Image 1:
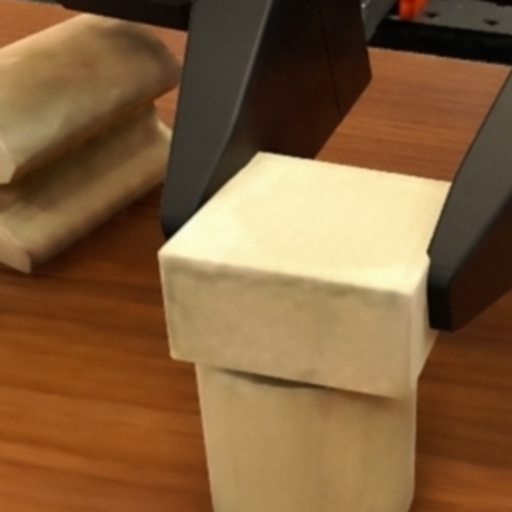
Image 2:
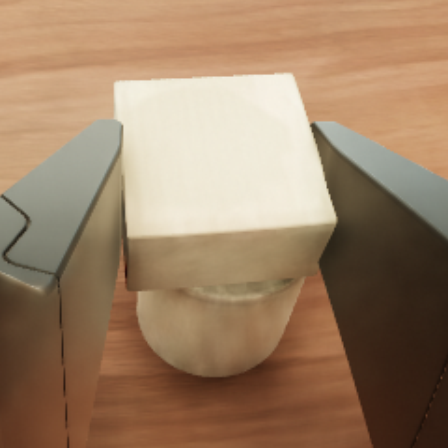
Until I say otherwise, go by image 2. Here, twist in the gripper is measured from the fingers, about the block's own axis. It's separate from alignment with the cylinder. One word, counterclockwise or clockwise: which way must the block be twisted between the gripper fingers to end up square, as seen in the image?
clockwise
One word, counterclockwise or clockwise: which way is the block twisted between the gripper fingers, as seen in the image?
counterclockwise
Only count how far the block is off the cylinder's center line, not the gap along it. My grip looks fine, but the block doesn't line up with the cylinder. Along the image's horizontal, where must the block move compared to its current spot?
To the right of it.
